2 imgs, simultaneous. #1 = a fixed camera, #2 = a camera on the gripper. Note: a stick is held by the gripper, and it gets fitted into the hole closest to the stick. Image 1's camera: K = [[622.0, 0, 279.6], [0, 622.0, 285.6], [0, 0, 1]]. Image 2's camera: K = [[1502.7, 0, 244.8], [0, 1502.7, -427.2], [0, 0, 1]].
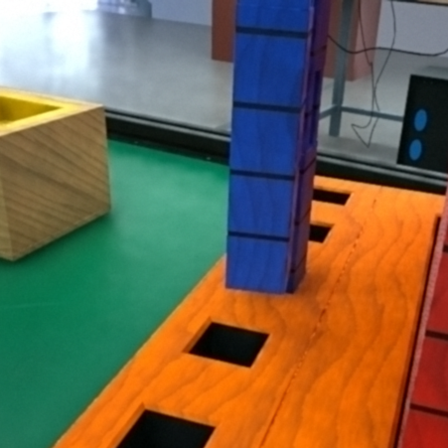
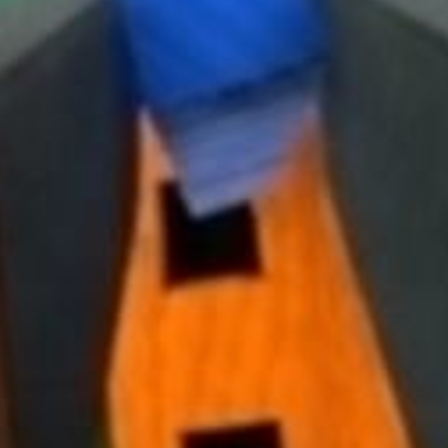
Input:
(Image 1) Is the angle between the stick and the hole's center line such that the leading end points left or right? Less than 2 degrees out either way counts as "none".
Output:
none
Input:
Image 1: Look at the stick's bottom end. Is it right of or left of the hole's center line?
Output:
right
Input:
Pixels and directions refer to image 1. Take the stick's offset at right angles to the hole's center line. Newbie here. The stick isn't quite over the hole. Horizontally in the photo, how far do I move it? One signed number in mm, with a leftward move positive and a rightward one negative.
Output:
+6.2 mm
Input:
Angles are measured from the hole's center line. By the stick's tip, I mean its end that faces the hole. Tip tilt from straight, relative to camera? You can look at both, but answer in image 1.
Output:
1.8° toward the camera.
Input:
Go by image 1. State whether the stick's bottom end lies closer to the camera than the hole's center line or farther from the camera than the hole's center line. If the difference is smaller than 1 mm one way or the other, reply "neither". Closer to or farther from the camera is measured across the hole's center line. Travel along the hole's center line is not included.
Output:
farther
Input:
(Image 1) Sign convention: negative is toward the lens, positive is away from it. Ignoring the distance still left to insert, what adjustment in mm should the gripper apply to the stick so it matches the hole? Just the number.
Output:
-8.2
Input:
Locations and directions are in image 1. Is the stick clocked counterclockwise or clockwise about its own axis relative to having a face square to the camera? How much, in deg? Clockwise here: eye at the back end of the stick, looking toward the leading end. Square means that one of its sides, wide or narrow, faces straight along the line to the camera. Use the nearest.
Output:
clockwise, 6.0 degrees
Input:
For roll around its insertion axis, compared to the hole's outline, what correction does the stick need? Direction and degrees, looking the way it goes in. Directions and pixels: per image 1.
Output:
Clockwise 10.3°
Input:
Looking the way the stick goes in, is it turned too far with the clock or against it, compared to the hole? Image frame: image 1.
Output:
Against it
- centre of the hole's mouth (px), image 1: (230, 340)
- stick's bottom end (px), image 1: (258, 279)
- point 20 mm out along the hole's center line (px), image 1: (232, 265)
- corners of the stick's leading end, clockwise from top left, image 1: (234, 264), (289, 270), (284, 296), (224, 289)
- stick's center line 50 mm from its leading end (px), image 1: (273, 61)
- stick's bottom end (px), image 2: (223, 156)
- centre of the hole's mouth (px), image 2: (209, 226)
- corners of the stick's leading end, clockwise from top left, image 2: (167, 125), (252, 97), (279, 187), (192, 217)
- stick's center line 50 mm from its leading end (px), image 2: (221, 122)
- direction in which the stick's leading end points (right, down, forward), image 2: [-0.01, 0.44, 0.90]
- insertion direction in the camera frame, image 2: [-0.01, 0.40, 0.91]
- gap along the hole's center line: 12.5 mm
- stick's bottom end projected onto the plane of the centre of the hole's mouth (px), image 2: (223, 159)
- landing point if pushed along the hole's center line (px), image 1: (256, 323)
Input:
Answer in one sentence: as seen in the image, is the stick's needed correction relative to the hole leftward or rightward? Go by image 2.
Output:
Its needed correction is leftward.
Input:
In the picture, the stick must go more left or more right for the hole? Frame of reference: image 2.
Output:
More left
